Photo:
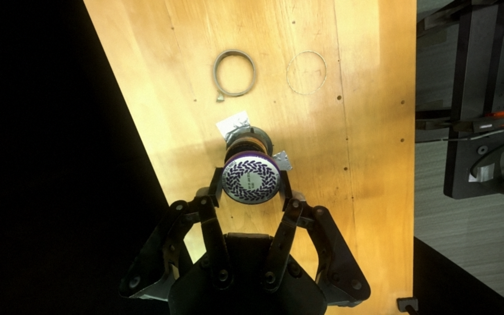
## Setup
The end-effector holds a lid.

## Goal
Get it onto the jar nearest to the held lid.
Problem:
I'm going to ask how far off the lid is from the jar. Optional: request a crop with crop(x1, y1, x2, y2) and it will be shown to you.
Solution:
crop(180, 110, 280, 210)
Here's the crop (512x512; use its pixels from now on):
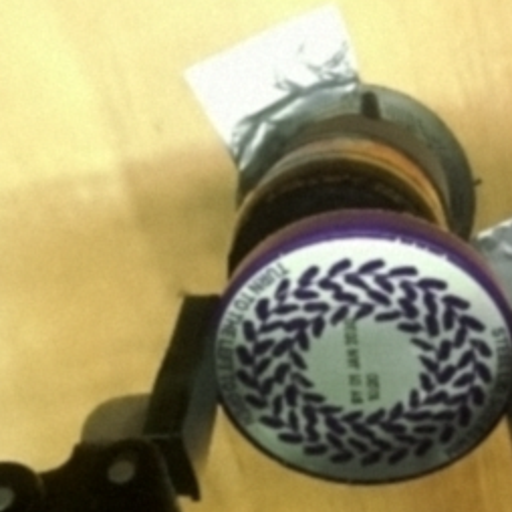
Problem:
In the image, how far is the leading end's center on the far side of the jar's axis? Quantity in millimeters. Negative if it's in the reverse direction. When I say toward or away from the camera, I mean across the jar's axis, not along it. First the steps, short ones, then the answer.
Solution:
Leading end at x=364, y=343, jar at x=331, y=292
Gap along the axis ≈ 40.7 mm
Pushed straight on, it lands at x=368, y=289
Its miss has a component of 8.7 px nearer to the camera
Scale that way ≈ 3.49 px/mm
Offset = 8.7 / 3.49 = 2.5 mm
Answer: -2.5
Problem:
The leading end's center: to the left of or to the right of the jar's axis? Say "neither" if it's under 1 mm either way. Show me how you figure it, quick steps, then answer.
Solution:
Leading end at x=364, y=343, jar at x=331, y=292
Gap along the axis ≈ 40.7 mm
Pushed straight on, it lands at x=368, y=289
Its miss has a component of 36.2 px to the right
Scale that way ≈ 3.65 px/mm
Offset = 36.2 / 3.65 = 9.9 mm
Answer: Right
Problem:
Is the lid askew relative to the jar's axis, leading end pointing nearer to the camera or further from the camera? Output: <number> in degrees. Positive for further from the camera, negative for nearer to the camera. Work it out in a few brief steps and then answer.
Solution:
If it were straight, the lid would be seen about 21° from end-on
It's seen about 34° from end-on
Its tail end leans 34 - 21 = 13° further from the camera, so its leading end points nearer to the camera
Answer: -13
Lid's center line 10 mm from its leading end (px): x=363, y=370
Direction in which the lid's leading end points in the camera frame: [0.02, -0.45, 0.89]
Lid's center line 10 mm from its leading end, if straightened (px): x=363, y=360
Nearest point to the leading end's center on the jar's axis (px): x=318, y=346
